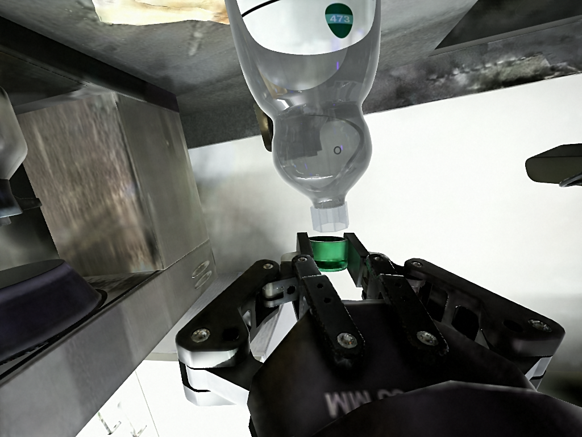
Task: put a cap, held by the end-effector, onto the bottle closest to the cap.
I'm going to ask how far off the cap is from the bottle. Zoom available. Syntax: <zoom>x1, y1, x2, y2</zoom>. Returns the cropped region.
<zoom>280, 200, 380, 300</zoom>
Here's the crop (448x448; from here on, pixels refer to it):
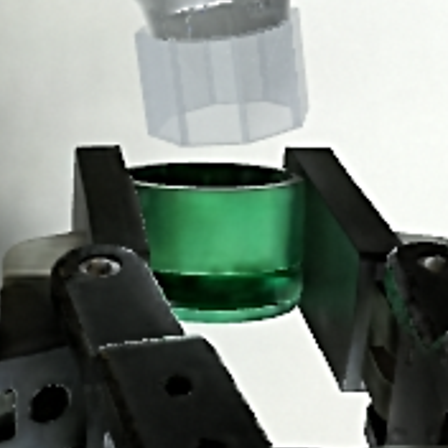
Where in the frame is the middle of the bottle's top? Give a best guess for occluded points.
[228, 122]
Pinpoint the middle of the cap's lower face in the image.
[206, 173]
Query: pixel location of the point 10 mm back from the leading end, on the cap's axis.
[206, 236]
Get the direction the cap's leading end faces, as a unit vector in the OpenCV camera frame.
[-0.01, -1.00, -0.05]
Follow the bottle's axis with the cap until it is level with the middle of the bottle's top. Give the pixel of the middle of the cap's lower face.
[200, 124]
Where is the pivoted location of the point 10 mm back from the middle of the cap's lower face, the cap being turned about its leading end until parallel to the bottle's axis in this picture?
[214, 233]
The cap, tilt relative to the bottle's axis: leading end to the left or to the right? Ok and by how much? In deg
7 deg right
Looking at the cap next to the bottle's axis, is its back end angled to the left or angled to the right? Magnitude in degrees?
7 deg left
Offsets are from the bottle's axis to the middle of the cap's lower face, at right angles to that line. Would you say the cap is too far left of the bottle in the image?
Yes
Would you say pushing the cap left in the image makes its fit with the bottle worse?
Yes
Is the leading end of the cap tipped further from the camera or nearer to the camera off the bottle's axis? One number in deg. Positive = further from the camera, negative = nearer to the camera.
11
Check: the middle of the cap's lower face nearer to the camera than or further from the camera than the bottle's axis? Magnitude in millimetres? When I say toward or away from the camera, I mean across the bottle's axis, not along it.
0.4 mm further
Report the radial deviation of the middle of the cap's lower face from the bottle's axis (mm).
4.4
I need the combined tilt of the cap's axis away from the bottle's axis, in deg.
13
